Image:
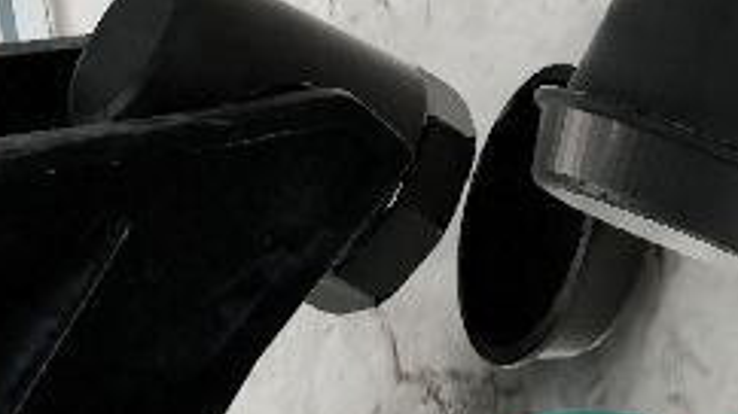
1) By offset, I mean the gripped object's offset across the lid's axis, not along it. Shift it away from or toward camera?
Toward
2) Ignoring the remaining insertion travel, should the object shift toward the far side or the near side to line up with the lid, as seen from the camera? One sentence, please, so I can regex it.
It should shift toward the near side.
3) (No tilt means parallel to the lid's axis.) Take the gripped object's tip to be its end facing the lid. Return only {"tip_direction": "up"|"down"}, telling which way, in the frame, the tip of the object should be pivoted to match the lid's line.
{"tip_direction": "up"}
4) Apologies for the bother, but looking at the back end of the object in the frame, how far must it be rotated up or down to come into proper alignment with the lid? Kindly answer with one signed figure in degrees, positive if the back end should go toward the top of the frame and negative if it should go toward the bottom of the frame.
-16°
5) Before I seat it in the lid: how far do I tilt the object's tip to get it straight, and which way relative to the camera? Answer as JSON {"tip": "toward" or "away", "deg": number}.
{"tip": "toward", "deg": 3}
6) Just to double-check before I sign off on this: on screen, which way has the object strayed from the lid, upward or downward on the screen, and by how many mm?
Downward, 3 mm
